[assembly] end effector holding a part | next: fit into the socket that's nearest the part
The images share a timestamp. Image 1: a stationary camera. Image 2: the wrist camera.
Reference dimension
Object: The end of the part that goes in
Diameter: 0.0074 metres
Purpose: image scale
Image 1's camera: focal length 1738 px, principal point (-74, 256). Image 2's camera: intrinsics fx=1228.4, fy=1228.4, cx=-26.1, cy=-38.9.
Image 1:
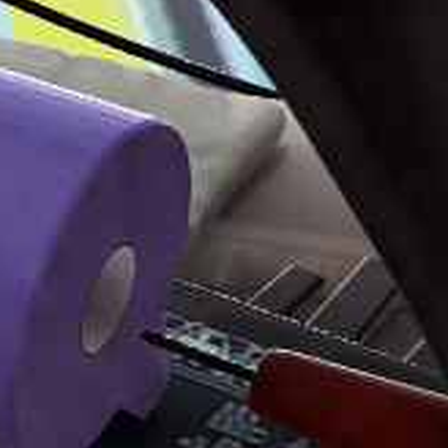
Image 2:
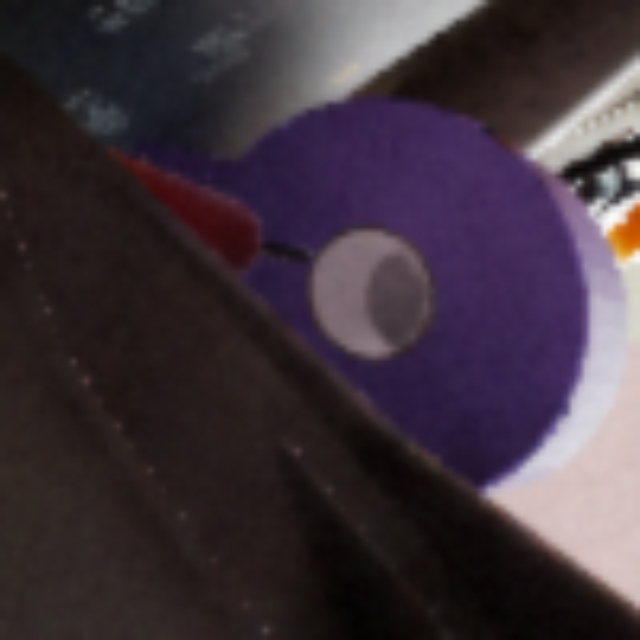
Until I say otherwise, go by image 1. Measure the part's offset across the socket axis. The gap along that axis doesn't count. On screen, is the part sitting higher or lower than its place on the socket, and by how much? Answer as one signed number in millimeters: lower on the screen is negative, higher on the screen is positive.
-2.1 mm
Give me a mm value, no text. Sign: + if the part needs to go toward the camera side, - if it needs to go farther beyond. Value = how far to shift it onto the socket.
5.3
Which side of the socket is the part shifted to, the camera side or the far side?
The far side, 5.3 mm.
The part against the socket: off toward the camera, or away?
away
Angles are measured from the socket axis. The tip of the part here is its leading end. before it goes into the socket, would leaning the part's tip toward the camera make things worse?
yes
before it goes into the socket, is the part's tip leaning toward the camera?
yes
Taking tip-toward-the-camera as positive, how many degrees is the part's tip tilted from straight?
9 degrees
